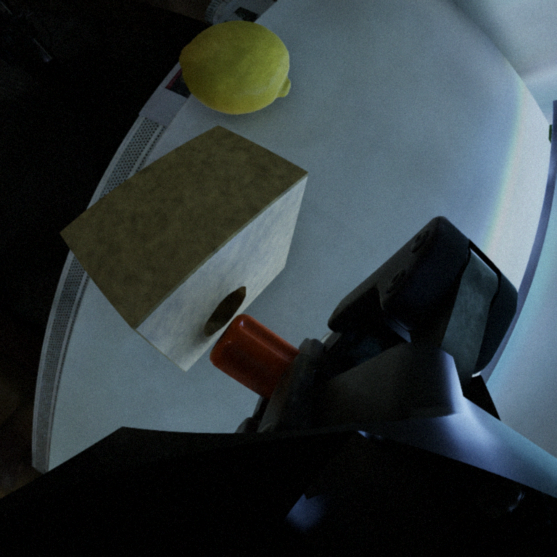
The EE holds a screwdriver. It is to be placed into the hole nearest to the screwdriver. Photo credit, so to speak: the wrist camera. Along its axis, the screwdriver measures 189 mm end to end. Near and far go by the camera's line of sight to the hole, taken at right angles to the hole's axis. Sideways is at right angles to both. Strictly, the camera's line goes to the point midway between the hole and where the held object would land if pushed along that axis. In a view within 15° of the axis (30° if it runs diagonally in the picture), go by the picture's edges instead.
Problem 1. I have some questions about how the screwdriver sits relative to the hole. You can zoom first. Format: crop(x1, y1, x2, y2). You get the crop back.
crop(130, 250, 280, 400)
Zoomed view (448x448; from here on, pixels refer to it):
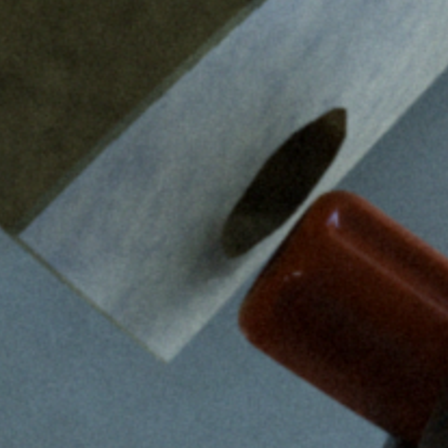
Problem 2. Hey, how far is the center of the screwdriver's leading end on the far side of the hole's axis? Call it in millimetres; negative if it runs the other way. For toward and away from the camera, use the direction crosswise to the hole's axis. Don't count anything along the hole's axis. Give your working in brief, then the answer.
Leading end at (277, 252), hole at (286, 184)
Gap along the axis ≈ 6.1 mm
Pushed straight in, it lands at (249, 227)
Its miss has a component of 0.1 px to the near side
Scale that way ≈ 1.82 px/mm
Offset = 0.1 / 1.82 = 0.1 mm
Answer: -0.1
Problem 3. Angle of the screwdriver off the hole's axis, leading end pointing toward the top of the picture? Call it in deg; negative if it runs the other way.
-5
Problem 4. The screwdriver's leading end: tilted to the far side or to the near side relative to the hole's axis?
near side
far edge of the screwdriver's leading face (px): (275, 249)
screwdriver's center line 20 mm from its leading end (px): (382, 324)
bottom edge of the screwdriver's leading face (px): (230, 319)
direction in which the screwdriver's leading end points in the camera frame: [-0.80, -0.59, -0.10]
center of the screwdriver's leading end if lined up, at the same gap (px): (315, 208)
